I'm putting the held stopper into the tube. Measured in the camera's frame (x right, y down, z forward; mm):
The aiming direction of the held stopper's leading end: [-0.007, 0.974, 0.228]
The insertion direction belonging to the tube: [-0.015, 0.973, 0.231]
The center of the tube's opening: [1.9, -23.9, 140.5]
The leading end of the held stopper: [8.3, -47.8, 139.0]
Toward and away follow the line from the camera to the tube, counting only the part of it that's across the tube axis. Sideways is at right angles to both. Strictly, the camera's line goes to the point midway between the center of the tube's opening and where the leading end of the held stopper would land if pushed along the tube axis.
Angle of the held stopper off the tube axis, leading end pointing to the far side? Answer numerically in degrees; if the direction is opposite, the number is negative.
0
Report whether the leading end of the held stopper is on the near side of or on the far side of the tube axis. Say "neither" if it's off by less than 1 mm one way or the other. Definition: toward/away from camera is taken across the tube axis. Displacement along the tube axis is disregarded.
Far side
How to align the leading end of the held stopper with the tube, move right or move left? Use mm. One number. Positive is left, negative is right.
5.9
